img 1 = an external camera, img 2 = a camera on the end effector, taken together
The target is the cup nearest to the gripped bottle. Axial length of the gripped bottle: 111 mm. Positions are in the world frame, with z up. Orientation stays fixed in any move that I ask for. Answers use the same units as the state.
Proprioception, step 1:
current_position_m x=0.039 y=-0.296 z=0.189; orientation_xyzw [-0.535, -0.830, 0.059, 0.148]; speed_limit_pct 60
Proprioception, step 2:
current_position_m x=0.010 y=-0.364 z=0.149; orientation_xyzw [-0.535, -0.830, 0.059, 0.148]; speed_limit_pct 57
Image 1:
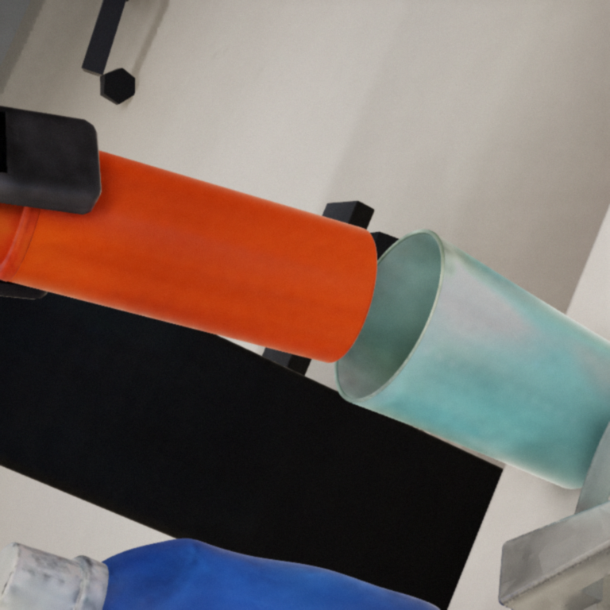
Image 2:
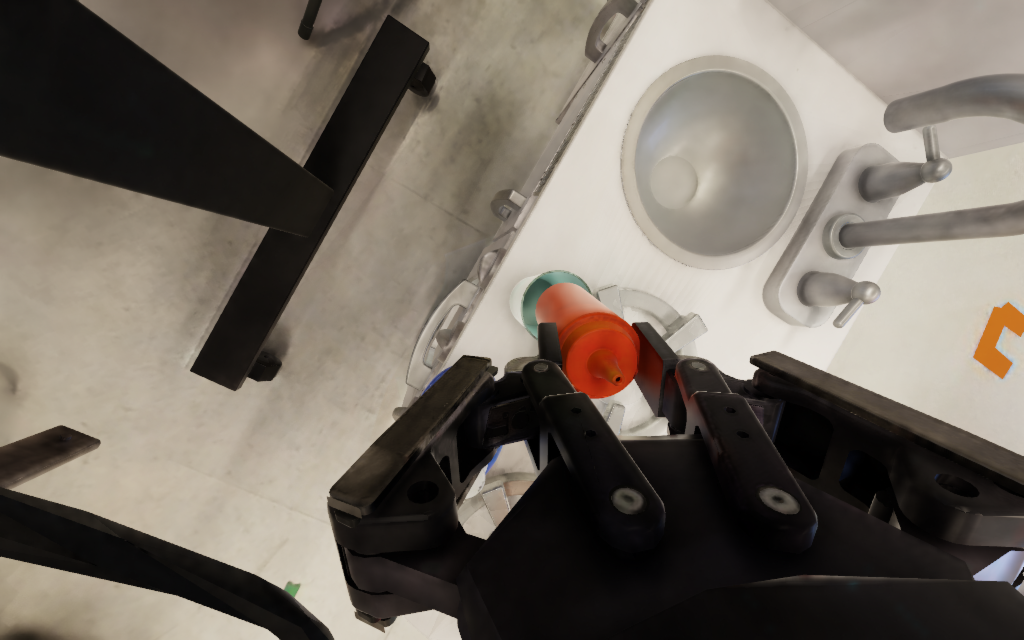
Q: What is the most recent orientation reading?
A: [-0.535, -0.830, 0.059, 0.148]
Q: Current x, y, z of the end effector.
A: x=0.010 y=-0.364 z=0.149
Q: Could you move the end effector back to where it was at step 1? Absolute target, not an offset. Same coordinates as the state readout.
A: x=0.039 y=-0.296 z=0.189
